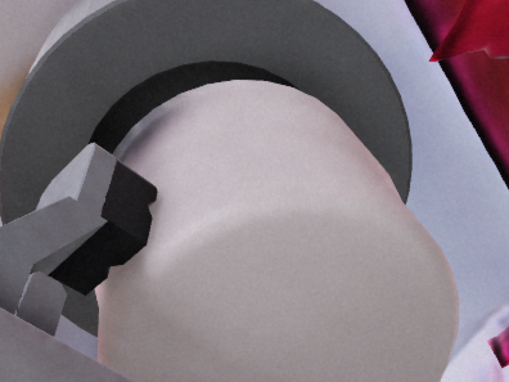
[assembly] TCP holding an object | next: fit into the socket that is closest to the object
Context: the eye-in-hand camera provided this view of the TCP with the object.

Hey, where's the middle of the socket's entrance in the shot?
(213, 189)

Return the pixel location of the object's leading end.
(237, 213)

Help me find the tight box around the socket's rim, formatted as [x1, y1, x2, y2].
[79, 61, 340, 301]

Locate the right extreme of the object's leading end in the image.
(370, 172)

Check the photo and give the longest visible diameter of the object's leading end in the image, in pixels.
279 px

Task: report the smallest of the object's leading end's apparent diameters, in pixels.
242 px

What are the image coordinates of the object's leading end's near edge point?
(201, 85)

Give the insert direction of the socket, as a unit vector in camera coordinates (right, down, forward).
[-0.15, -0.34, 0.93]

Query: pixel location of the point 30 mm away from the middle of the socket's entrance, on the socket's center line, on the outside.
(227, 242)

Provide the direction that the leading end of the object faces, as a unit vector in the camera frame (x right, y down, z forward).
[-0.17, -0.37, 0.91]

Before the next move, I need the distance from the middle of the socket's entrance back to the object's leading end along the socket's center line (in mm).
19.2 mm

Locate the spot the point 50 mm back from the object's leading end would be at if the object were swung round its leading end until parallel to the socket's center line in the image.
(277, 338)

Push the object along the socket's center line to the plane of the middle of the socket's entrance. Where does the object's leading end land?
(227, 181)

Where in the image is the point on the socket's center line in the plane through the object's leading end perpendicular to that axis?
(222, 221)

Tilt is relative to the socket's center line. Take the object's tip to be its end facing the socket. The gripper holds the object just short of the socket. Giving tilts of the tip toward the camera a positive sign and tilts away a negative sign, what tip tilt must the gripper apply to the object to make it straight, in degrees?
-2°

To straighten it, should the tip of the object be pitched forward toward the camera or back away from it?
The tip should be pitched back away from the camera.

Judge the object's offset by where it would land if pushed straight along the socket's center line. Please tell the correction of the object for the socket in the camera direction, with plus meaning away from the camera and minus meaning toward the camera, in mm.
+1.1 mm

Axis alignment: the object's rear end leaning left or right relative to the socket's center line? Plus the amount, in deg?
right, 1°
